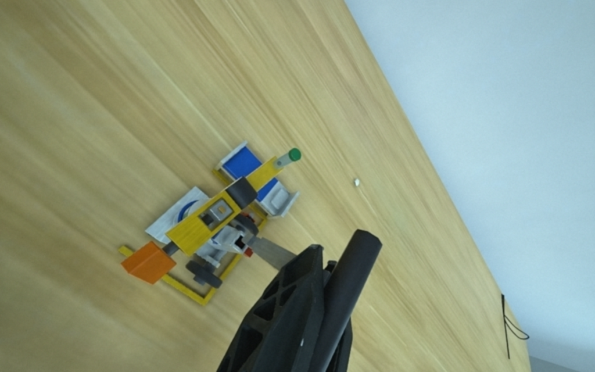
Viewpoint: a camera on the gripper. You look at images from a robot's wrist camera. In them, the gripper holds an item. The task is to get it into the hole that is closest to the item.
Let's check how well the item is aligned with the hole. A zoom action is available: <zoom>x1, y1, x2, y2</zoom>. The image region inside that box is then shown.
<zoom>200, 190, 300, 290</zoom>
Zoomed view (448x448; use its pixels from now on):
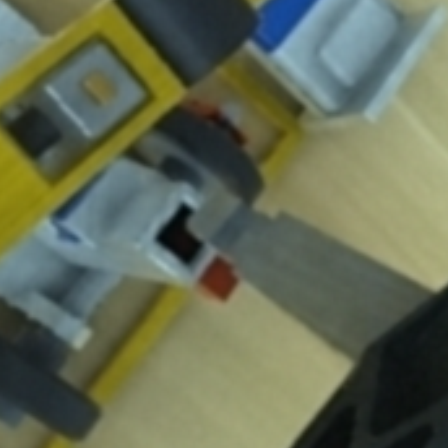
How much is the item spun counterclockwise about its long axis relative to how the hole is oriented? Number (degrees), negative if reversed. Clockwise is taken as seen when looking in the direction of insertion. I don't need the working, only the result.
0
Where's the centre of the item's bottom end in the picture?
(210, 215)
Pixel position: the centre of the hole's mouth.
(187, 233)
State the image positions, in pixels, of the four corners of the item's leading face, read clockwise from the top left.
(210, 189), (235, 211), (210, 242), (184, 220)
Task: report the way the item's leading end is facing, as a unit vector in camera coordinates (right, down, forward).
[-0.60, -0.01, 0.80]
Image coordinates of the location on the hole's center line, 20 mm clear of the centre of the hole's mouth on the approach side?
(226, 236)
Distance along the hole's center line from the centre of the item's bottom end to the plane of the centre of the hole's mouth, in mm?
11.3 mm
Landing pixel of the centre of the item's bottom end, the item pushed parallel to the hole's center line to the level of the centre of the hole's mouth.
(189, 215)
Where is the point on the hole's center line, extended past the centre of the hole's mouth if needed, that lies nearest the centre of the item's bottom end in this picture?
(208, 235)
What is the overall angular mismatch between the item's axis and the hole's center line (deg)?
13
